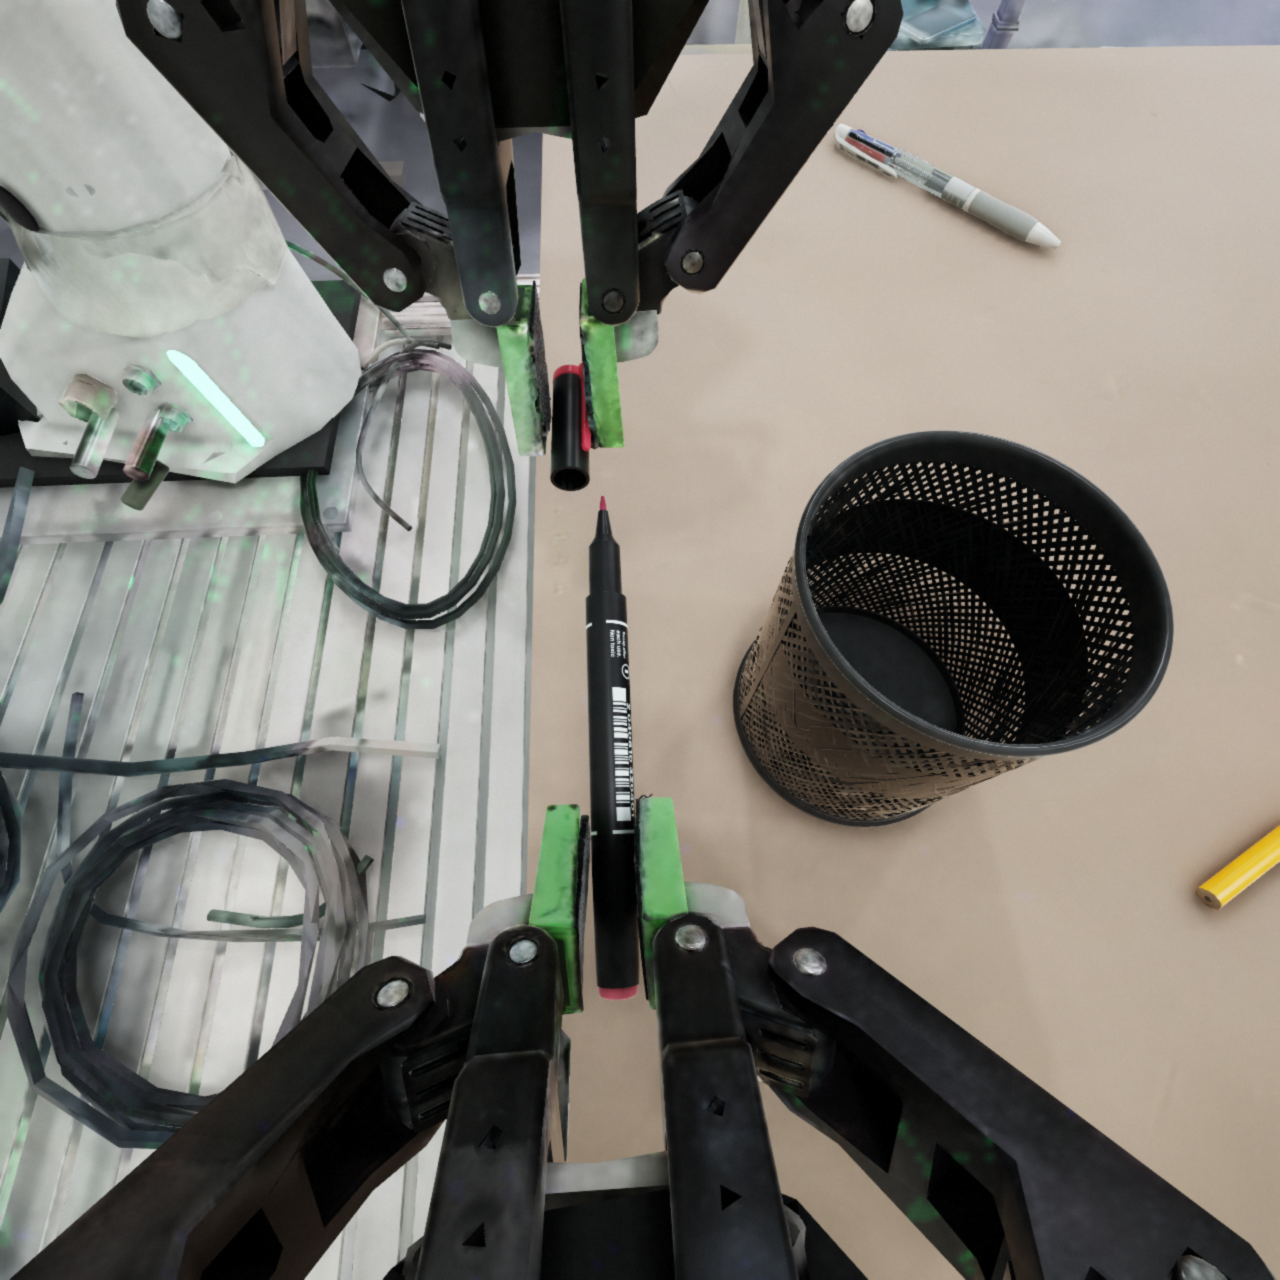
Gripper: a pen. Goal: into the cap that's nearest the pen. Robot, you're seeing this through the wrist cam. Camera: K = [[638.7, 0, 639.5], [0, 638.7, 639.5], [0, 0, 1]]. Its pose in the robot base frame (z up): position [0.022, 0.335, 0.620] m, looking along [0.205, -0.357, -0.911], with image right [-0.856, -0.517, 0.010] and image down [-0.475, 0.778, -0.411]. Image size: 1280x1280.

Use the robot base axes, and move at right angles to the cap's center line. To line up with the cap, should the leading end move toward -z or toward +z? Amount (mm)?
+z, 4 mm

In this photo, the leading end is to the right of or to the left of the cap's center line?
right

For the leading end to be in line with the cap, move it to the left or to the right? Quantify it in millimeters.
left, 9 mm

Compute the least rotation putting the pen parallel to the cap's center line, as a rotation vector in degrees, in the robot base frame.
[5, 3, 0]

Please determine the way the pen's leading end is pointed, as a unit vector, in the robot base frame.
[0.55, -0.82, 0.11]

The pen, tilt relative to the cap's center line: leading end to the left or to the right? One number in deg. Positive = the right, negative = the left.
-0.8

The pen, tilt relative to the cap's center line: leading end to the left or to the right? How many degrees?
left, 0.8°

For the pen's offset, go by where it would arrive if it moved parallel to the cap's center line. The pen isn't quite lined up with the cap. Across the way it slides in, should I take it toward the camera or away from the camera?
toward

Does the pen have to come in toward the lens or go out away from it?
in

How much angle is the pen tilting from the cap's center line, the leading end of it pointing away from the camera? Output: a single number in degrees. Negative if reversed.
-5.7

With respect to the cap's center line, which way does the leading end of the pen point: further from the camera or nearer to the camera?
nearer
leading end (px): [602, 496]
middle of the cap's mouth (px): [570, 479]
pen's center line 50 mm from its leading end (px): [608, 668]
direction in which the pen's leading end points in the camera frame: [-0.05, -0.95, 0.31]
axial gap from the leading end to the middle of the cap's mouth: 3 mm
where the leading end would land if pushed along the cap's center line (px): [602, 487]
